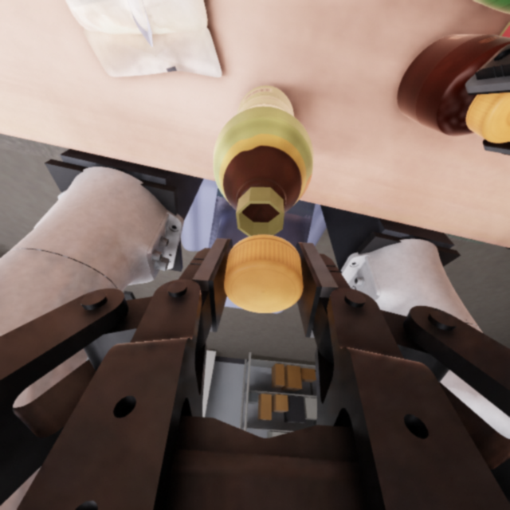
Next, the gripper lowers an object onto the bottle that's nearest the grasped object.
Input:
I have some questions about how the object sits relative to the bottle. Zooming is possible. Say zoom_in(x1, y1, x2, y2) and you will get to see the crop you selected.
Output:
zoom_in(180, 170, 350, 340)
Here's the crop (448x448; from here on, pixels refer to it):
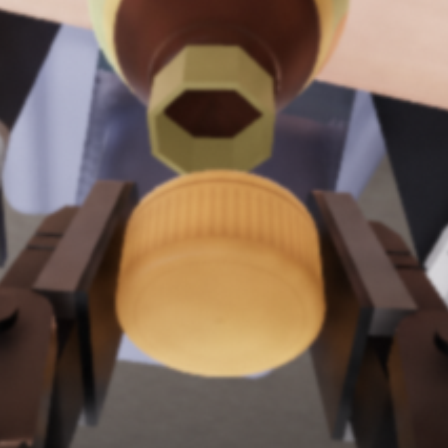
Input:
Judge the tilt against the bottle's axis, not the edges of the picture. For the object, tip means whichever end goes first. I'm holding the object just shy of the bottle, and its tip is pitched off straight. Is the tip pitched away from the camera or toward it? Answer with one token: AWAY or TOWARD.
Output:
AWAY
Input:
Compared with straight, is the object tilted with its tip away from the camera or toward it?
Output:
It's tilted with its tip away from the camera.
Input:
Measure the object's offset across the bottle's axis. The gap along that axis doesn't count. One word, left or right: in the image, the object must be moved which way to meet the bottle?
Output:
left
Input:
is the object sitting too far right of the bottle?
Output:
yes
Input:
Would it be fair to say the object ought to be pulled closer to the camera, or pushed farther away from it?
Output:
pulled
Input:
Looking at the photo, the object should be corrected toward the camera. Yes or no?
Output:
Yes
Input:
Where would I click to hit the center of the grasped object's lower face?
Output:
[220, 244]
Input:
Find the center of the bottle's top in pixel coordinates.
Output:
[210, 135]
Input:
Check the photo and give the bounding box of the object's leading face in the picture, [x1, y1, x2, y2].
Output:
[126, 166, 316, 306]
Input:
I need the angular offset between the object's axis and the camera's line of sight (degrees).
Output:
43°
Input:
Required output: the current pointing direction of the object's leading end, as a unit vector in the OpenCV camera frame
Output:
[0.05, -0.65, 0.76]
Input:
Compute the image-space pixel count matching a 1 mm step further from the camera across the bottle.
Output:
4.0
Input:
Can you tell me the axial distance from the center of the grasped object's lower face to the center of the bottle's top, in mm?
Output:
26.5 mm
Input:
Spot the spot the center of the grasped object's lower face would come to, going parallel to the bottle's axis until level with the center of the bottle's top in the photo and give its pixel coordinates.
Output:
[224, 143]
